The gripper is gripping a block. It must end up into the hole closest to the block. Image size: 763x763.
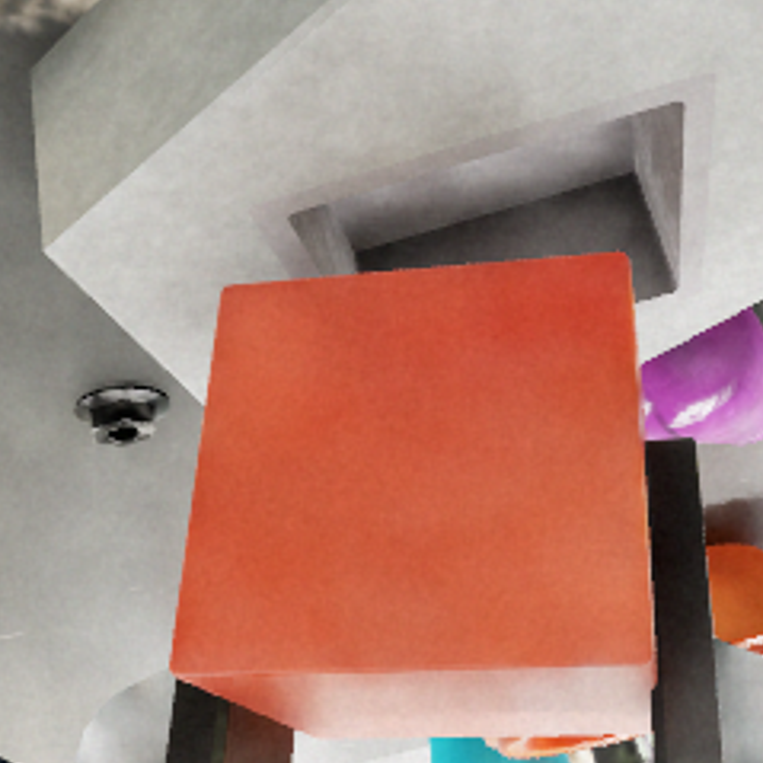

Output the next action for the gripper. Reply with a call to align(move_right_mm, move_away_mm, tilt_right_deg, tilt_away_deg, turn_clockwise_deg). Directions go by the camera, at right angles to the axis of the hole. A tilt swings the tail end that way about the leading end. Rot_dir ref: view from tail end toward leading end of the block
align(10.3, 2.5, 14, 2, 1)
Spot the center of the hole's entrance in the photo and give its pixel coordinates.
[510, 258]
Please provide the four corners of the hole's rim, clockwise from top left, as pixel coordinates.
[285, 215], [685, 98], [678, 291], [381, 376]
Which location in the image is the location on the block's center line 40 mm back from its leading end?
[450, 671]
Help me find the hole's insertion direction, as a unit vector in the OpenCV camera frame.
[-0.24, -0.88, 0.42]
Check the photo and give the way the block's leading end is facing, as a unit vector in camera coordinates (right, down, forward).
[0.01, -0.90, 0.44]
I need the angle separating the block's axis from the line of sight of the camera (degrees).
62.9°
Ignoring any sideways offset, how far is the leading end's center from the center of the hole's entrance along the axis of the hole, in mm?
13.8 mm
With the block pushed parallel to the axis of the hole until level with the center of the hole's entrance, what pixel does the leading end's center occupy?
[435, 269]
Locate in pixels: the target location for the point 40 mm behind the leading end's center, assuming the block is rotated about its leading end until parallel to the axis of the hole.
[535, 662]
